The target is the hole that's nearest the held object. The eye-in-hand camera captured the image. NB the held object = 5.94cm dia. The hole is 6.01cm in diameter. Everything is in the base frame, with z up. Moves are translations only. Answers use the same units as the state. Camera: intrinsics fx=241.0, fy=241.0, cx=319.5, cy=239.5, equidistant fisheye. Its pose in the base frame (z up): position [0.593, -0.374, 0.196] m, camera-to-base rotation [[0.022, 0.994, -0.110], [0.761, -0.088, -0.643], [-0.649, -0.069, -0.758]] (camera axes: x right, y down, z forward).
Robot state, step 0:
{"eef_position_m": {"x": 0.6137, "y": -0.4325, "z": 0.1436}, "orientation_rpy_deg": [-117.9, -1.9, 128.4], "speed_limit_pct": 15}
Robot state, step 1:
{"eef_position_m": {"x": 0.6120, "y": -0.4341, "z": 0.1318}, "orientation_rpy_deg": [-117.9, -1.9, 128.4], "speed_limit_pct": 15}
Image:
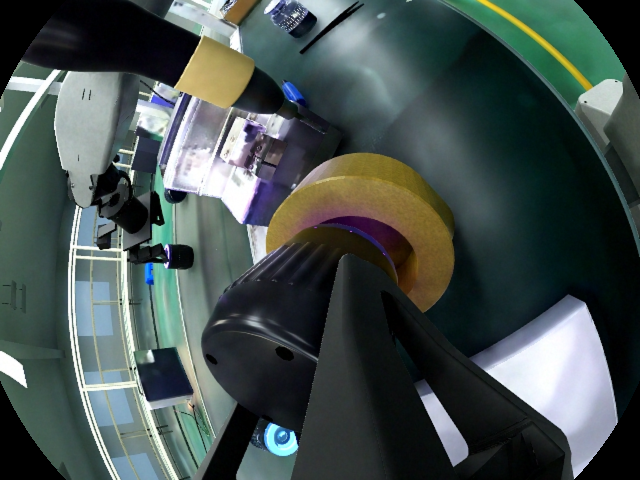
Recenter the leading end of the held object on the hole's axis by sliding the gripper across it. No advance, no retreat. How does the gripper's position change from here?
{"x": 0.0005, "y": 0.0076, "z": -0.0033}

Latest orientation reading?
[-117.9, -1.9, 128.4]

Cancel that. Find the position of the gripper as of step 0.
{"x": 0.6137, "y": -0.4325, "z": 0.1436}
